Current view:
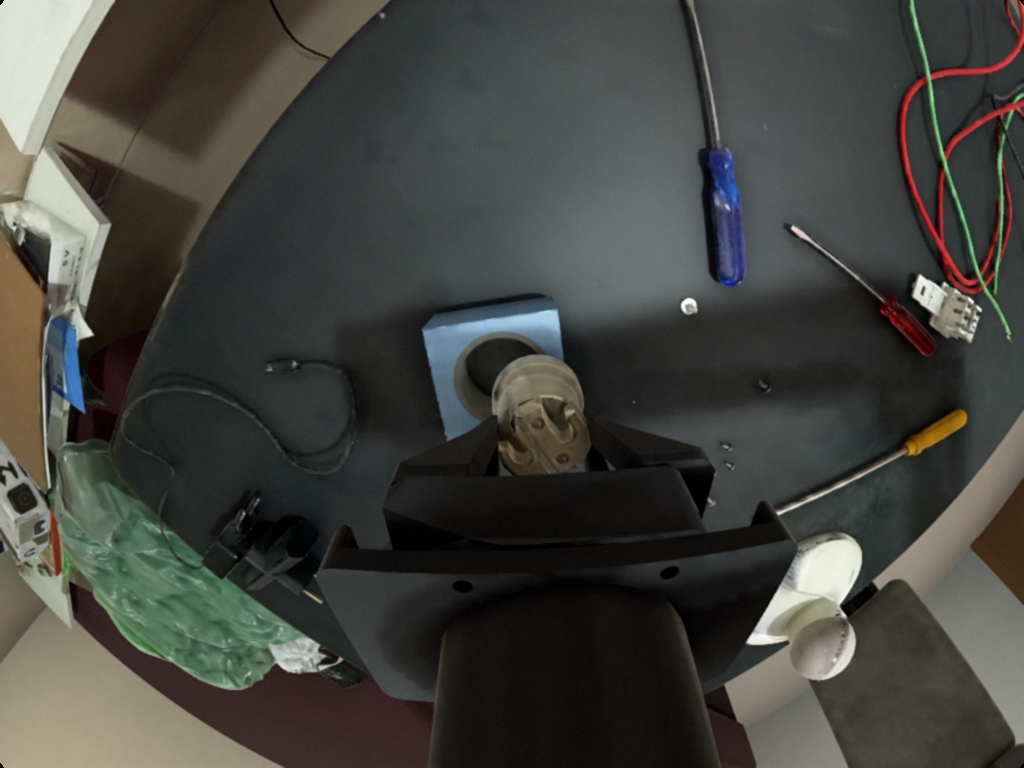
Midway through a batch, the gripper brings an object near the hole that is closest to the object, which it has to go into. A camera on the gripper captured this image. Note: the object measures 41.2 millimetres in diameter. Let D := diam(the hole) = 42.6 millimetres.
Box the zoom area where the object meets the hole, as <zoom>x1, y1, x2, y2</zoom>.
<zoom>400, 230, 640, 470</zoom>
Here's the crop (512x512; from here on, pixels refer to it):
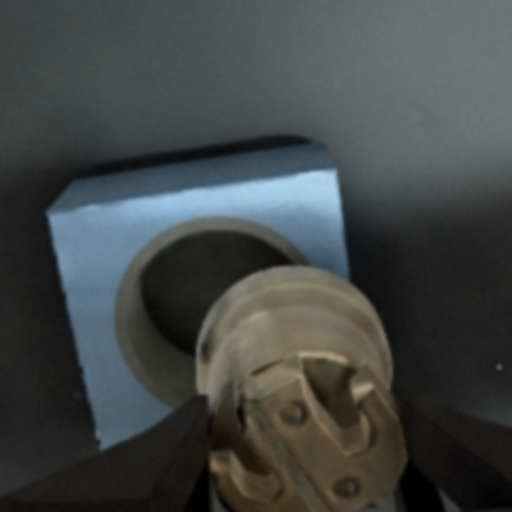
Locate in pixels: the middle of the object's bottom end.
(291, 354)
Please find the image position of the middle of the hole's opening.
(220, 322)
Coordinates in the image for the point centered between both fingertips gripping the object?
(299, 420)
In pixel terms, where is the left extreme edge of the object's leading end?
(195, 356)
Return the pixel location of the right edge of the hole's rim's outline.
(316, 321)
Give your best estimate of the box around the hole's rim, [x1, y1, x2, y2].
[127, 229, 314, 408]
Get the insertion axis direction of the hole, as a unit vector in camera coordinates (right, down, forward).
[0.01, -0.36, 0.93]
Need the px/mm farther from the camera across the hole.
4.2
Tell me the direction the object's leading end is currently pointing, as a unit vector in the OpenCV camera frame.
[0.00, -0.40, 0.91]
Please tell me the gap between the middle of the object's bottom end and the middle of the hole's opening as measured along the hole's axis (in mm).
10
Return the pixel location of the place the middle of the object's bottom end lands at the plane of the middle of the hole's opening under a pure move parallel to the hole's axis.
(290, 337)
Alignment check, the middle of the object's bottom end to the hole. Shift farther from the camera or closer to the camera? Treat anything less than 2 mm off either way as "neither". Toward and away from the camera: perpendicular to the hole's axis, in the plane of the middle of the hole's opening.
Closer
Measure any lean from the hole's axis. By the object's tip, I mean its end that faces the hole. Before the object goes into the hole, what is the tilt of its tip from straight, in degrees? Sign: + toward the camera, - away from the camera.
+2.6°
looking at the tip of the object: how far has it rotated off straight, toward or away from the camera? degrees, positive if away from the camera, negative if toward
-2.6°
